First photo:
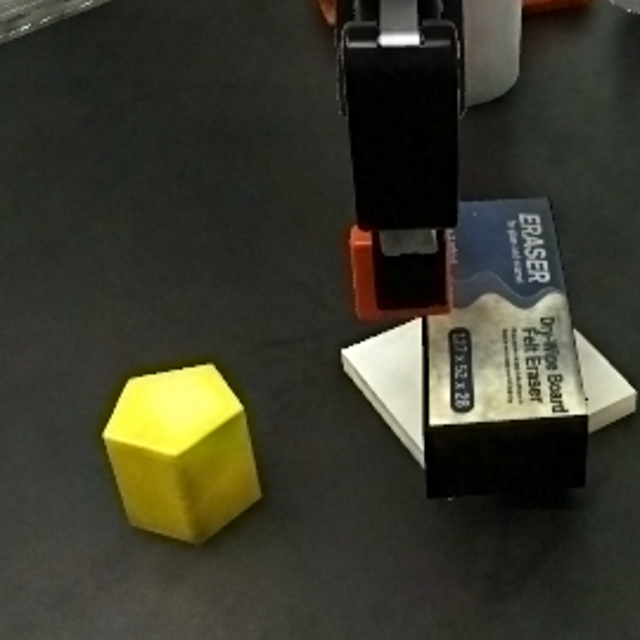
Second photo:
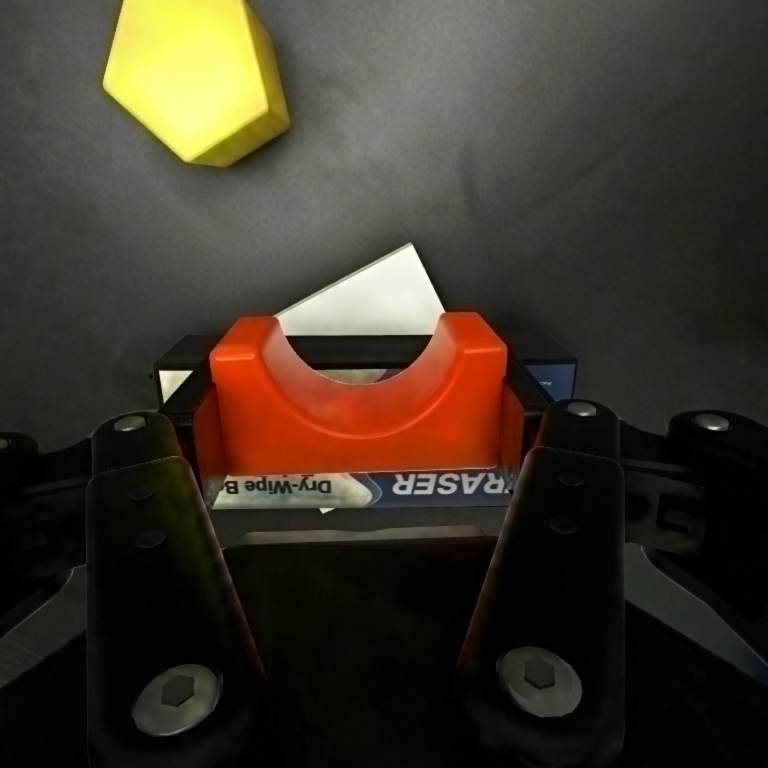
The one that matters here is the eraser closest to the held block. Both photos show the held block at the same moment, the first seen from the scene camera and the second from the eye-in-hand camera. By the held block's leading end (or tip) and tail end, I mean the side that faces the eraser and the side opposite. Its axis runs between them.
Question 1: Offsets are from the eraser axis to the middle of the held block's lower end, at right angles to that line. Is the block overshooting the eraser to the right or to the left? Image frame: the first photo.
left
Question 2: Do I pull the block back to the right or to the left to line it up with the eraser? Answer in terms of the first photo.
right
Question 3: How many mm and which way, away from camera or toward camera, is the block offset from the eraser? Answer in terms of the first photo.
1 mm toward the camera.
